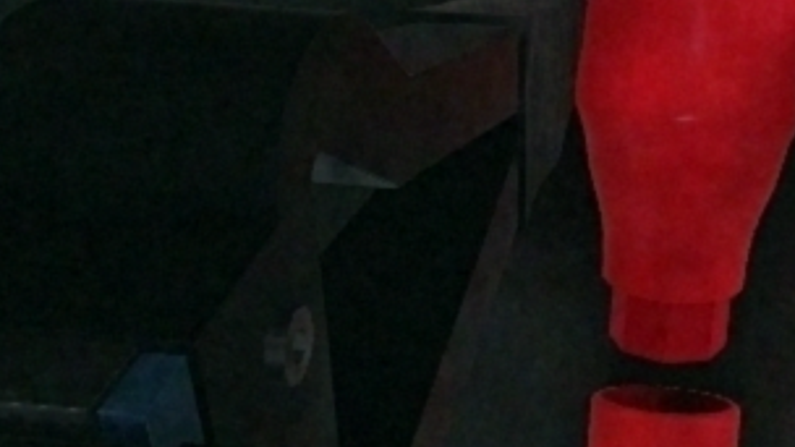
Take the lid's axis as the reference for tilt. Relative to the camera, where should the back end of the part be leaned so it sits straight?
Away from the camera
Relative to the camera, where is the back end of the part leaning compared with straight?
Toward the camera
